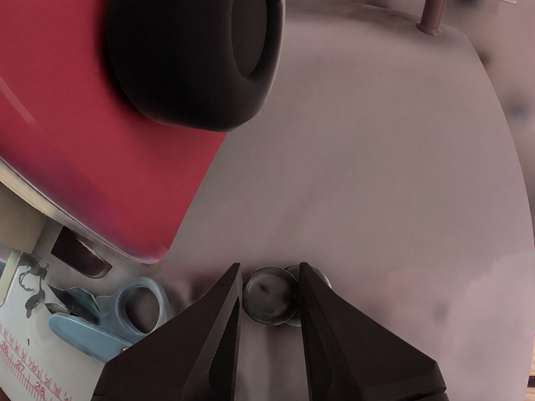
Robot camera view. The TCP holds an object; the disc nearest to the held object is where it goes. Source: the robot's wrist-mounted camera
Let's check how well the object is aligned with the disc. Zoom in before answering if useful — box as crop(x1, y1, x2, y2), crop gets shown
crop(190, 210, 380, 400)
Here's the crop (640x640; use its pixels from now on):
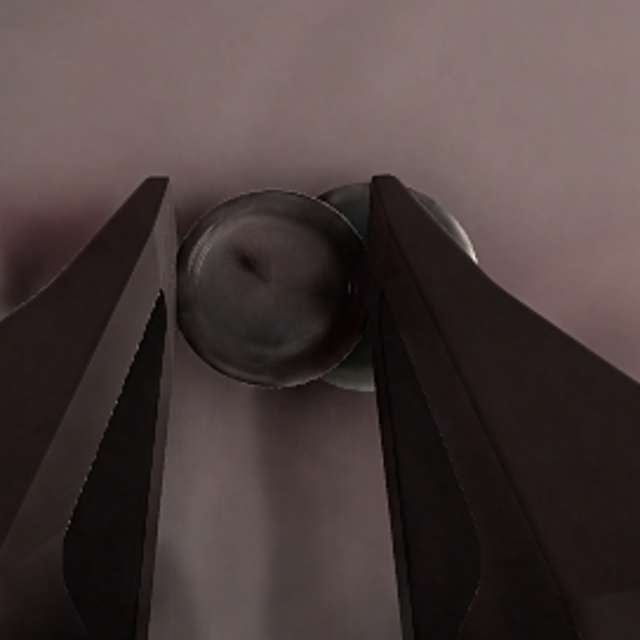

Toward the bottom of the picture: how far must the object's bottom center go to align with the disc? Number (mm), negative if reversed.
-1.0
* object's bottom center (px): x=272, y=289
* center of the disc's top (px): x=371, y=283
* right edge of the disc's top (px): x=479, y=277
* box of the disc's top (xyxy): [264, 181, 478, 388]
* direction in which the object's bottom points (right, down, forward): [0.02, 0.48, 0.87]
